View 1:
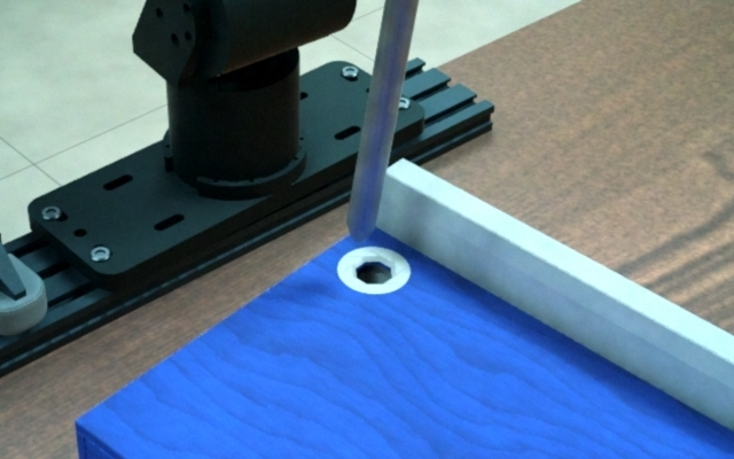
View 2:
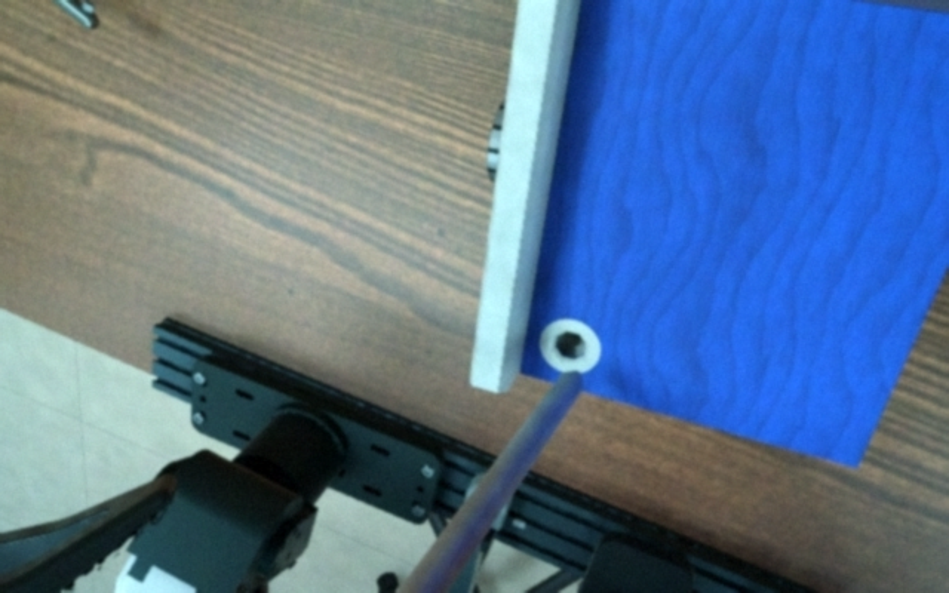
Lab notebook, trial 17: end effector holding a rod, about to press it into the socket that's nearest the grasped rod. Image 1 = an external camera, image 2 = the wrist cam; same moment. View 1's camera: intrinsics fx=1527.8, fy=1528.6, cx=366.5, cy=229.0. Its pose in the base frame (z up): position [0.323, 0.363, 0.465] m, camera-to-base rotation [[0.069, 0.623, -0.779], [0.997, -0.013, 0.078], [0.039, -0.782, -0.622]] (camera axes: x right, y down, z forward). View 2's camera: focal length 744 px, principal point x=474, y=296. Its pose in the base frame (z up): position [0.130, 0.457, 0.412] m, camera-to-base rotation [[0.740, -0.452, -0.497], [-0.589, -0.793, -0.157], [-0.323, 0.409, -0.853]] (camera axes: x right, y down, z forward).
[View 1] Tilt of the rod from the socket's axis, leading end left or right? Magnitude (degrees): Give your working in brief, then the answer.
Leading end at x=358, y=239
50 mm back along its center line: x=391, y=59
If it were straight, that would be at x=366, y=62
The difference has a component of 24.7 px right
At about 4.52 px/mm, that's 24.7 / 4.52 = 5.5 mm
Its back end leans asin(5.5 / 50) = 6° that way, so its leading end points left
Final answer: 6° left
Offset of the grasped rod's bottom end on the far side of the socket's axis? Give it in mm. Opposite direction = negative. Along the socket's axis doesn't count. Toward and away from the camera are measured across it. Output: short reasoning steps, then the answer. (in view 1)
View 1: leading end at x=358, y=239, socket at x=373, y=270
View 2: leading end at x=576, y=375, socket at x=569, y=346
Let g be the gap along the axis, d the offset away from view 1's camera, and s the offset to the right in view 1
s ≈ -4.1 mm
In view 1 it looks 7.2 mm out along the axis: 0.77 g + 0.64 d = 7.2
In view 2 it looks 5.0 mm across the axis (right is positive): -0.63 d - 0.78 s = 5.0
Solving: g = 11.7 mm, d = -2.9 mm
Final answer: -2.9
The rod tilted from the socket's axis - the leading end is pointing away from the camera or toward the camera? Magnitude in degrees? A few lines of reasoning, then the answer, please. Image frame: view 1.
If it were straight, the rod would be seen about 51° from end-on
It's seen about 54° from end-on
Its back end leans 54 - 51 = 3° away from the camera, so its leading end points toward the camera
Final answer: 3° toward
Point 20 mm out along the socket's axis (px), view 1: x=377, y=205
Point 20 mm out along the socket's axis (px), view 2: x=553, y=381
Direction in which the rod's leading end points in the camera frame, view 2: [0.42, -0.33, 0.85]
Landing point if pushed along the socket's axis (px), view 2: x=585, y=355
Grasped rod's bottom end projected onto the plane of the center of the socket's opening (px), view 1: x=356, y=276
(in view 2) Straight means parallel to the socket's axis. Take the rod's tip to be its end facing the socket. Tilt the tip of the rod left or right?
Left
